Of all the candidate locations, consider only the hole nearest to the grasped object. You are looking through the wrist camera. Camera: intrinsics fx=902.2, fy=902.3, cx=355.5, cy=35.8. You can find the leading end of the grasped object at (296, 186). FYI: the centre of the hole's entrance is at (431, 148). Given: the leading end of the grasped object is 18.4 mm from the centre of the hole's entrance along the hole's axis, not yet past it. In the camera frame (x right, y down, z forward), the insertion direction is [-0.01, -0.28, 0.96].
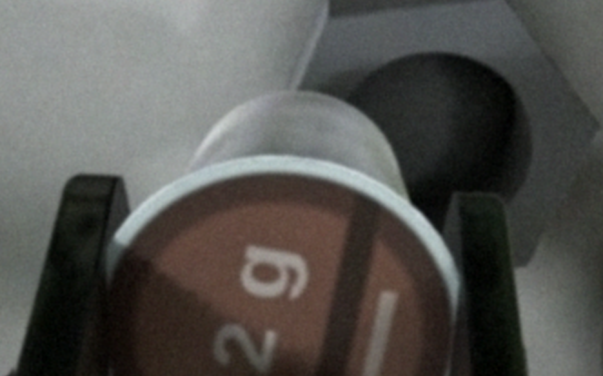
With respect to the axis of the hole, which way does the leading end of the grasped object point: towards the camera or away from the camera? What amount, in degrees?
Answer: 1 degree away
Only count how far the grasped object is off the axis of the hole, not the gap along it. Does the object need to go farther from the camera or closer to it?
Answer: Farther from the camera, by 2.6 mm.
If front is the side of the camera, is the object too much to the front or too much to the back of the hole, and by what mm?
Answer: Too much to the front, 2.6 mm.
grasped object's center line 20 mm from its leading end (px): (290, 239)
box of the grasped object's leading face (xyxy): [193, 88, 399, 278]
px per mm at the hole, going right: 5.1
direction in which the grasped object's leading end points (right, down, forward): [-0.01, -0.25, 0.97]
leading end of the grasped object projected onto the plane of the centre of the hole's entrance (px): (301, 144)
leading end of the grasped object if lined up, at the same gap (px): (441, 189)
